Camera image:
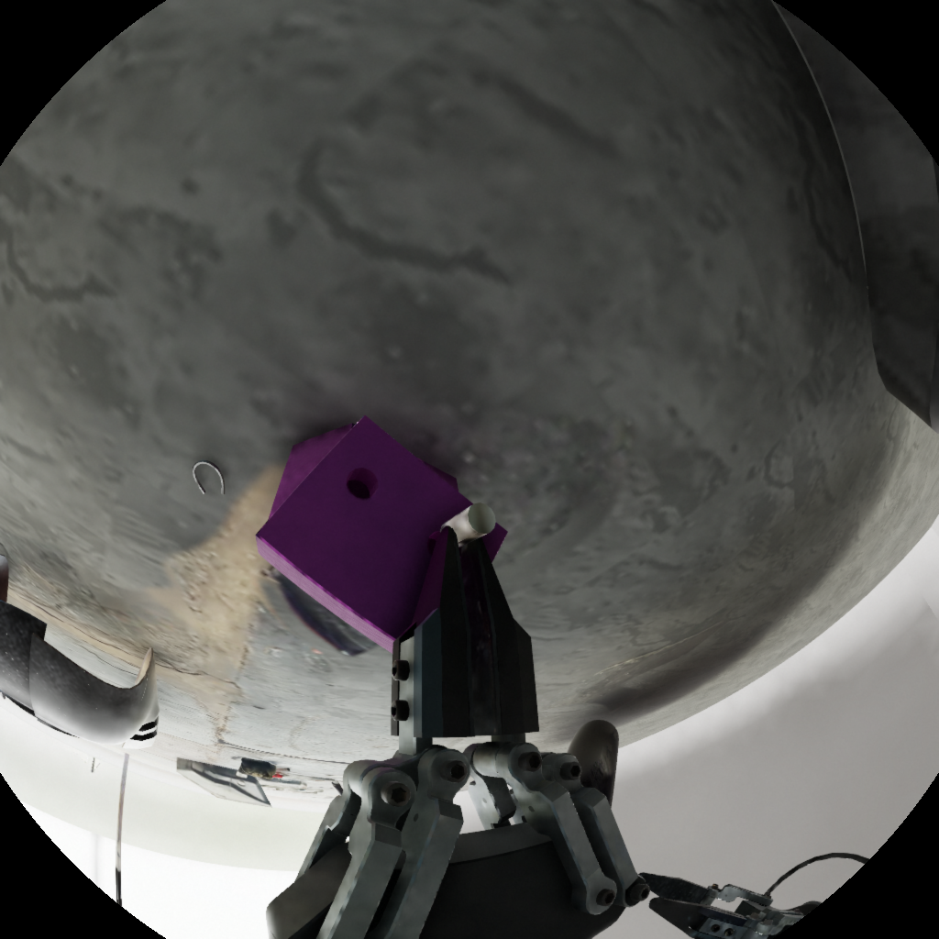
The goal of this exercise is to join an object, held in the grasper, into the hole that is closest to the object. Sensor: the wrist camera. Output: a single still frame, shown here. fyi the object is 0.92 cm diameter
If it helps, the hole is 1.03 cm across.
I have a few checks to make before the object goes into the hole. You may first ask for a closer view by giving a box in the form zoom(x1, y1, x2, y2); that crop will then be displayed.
zoom(390, 490, 490, 590)
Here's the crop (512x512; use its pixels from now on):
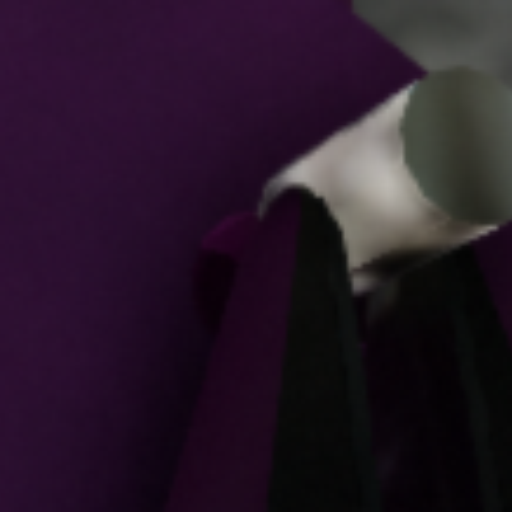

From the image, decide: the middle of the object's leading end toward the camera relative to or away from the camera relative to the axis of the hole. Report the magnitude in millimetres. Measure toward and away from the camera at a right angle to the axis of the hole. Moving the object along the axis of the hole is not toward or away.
Away, 3.2 mm

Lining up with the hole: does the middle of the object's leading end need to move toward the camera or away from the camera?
Toward

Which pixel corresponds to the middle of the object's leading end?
[324, 229]

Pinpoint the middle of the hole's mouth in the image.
[268, 289]

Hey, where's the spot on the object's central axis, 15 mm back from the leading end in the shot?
[448, 159]

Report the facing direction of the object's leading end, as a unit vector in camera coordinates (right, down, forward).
[-0.49, 0.39, 0.78]

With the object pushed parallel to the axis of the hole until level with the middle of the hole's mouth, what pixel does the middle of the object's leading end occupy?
[295, 245]

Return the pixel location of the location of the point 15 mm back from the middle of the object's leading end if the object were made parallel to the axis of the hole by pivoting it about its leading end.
[444, 164]

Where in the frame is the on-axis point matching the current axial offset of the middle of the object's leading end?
[297, 274]
